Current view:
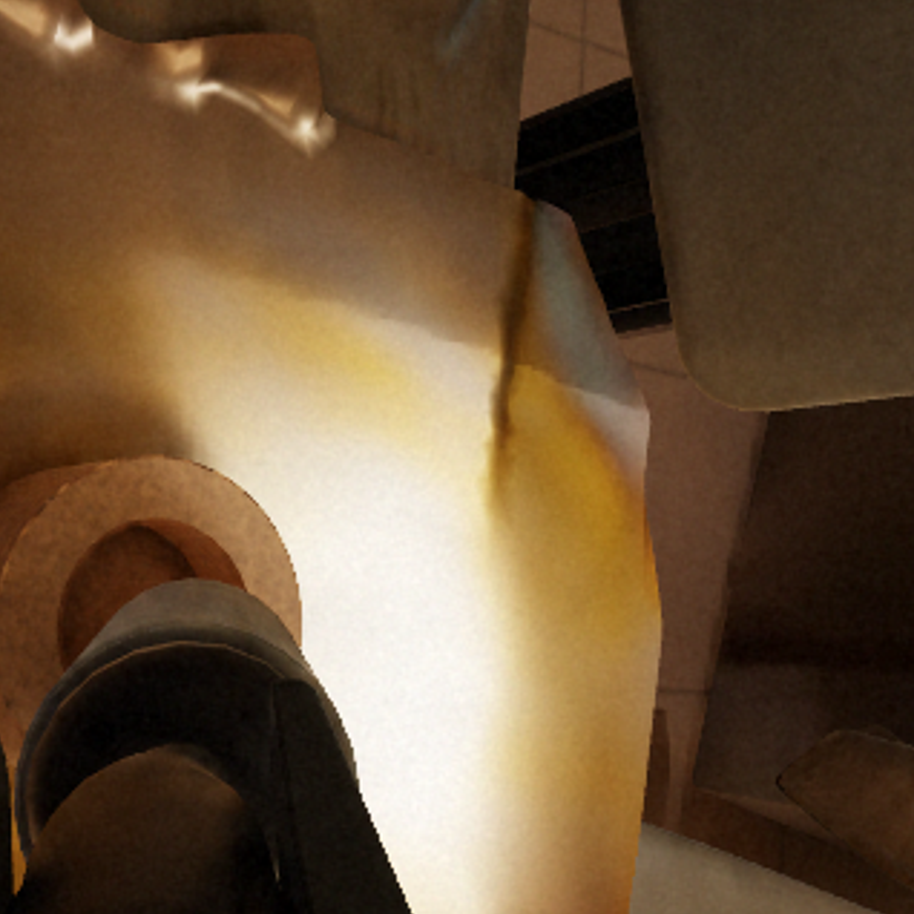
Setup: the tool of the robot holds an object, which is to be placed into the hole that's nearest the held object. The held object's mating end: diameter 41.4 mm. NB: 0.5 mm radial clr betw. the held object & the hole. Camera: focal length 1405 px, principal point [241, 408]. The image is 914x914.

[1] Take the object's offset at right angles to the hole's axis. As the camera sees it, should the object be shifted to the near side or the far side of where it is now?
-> the near side
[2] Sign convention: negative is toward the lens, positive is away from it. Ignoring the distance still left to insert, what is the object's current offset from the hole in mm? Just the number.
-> 2.5
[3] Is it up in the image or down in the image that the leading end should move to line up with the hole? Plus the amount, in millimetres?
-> 10.8 mm up
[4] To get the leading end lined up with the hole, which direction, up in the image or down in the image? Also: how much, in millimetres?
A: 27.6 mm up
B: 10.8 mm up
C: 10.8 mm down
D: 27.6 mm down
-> B
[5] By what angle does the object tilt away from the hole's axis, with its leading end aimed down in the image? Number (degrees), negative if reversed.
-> -7
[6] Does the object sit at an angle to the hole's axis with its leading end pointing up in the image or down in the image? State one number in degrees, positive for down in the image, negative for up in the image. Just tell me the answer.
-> -7
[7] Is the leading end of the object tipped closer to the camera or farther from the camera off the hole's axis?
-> farther
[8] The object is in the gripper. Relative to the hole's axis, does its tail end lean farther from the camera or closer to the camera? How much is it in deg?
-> 26° closer
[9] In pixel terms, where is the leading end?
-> [195, 690]
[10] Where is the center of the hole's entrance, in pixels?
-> [158, 627]
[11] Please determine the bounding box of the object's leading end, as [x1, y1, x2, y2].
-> [85, 578, 305, 802]
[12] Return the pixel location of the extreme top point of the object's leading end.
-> [210, 578]
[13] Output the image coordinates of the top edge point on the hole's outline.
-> [172, 518]
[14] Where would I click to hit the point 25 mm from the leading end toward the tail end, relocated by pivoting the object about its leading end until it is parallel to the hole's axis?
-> [264, 701]
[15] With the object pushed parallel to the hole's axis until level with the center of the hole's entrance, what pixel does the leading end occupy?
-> [162, 684]
